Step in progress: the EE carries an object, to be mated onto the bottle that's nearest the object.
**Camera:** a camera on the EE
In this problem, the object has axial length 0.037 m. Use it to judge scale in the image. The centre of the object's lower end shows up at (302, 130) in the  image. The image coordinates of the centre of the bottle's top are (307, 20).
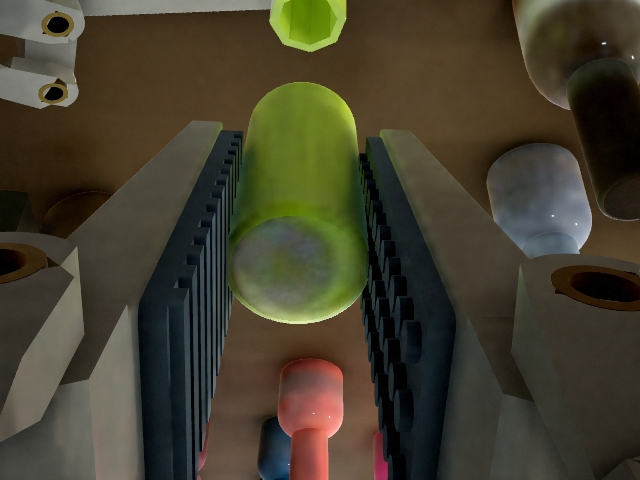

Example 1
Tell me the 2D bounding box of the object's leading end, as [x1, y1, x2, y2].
[249, 80, 355, 176]
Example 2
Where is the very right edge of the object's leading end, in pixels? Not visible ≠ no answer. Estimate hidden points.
(355, 133)
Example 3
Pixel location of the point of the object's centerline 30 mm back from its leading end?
(297, 238)
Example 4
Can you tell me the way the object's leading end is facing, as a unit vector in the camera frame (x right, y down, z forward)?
[0.00, -0.57, 0.82]
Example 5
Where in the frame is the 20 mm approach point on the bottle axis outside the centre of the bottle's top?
(303, 98)
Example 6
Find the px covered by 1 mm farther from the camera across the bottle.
5.1
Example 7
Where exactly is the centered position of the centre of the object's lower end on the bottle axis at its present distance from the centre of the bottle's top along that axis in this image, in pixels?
(303, 100)
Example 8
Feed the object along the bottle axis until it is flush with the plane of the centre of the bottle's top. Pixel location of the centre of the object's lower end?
(306, 50)
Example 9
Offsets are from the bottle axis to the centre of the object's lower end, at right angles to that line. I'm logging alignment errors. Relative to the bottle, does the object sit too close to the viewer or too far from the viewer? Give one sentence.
It sits too far from the viewer.
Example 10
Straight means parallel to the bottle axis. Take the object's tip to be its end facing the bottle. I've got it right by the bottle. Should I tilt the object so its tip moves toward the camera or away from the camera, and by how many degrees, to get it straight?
Tip toward the camera, 16°
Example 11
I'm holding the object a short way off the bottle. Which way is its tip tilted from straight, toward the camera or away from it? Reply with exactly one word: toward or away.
away
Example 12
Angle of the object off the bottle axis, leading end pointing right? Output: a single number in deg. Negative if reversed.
0
